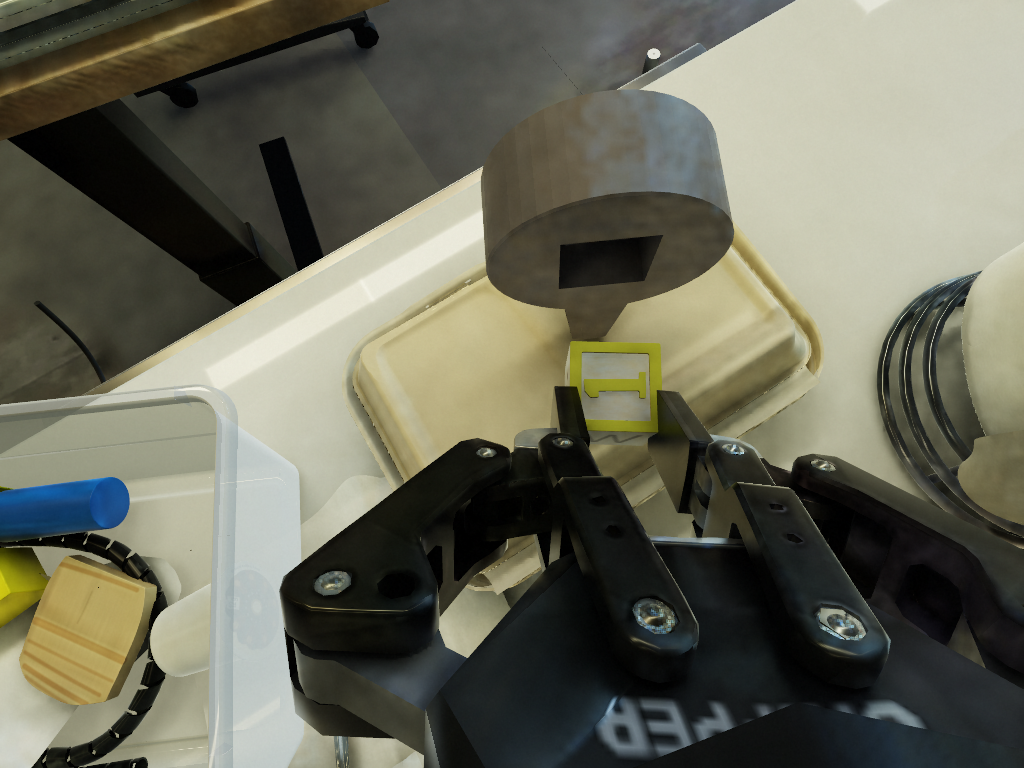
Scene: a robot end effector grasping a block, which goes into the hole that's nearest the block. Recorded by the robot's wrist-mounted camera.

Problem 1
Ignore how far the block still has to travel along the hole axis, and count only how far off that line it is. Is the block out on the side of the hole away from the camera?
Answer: Yes

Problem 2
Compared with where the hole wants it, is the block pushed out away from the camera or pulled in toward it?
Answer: Pushed out

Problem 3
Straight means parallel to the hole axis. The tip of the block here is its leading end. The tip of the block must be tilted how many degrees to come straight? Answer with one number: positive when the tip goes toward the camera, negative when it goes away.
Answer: +2°

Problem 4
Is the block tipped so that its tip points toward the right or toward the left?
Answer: Its tip points toward the right.

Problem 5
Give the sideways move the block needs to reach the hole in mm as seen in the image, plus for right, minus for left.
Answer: +2.8 mm

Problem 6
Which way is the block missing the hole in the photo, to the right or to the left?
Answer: It's missing it to the left.

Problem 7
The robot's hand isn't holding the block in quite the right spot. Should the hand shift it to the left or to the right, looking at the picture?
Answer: It should shift it to the right.
